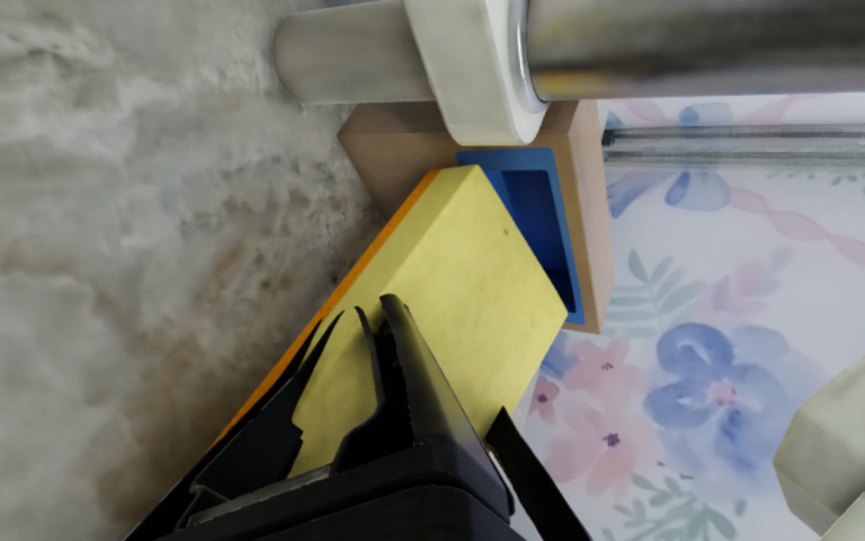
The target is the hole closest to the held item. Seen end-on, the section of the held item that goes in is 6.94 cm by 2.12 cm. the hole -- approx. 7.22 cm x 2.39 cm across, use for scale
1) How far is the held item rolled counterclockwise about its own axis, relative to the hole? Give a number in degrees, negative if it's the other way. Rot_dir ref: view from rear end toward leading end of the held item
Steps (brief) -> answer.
Across its leading end, its midline runs from [453, 163] to [546, 306]
Matched to the hole, that would run from [477, 165] to [526, 301]
So it's rolled about 14° counterclockwise
=> 14
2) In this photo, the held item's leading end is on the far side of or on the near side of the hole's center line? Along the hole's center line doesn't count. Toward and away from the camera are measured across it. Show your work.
Leading end at [505, 243], hole at [529, 249]
Gap along the axis ≈ 4.6 mm
Pushed straight in, it lands at [509, 233]
Its miss has a component of 9.2 px to the near side
Scale that way ≈ 1.8 px/mm
Offset = 9.2 / 1.8 = 5.1 mm
=> near side
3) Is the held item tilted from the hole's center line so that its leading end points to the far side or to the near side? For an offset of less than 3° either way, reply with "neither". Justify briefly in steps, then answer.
If it were straight, the held item would be seen about 54° from end-on
It's seen about 62° from end-on
Its rear end leans 62 - 54 = 8° to the far side, so its leading end points to the near side
=> near side
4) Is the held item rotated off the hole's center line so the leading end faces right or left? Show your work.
Leading end at [505, 243]
30 mm back along its center line: [457, 317]
If it were straight, that would be at [475, 321]
The difference has a component of 19.4 px left
At about 3.35 px/mm, that's 19.4 / 3.35 = 5.8 mm
Its rear end leans asin(5.8 / 30) = 11° that way, so its leading end points right
=> right
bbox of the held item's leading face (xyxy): [429, 162, 571, 312]
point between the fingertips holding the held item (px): [420, 346]
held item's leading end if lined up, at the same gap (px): [525, 260]
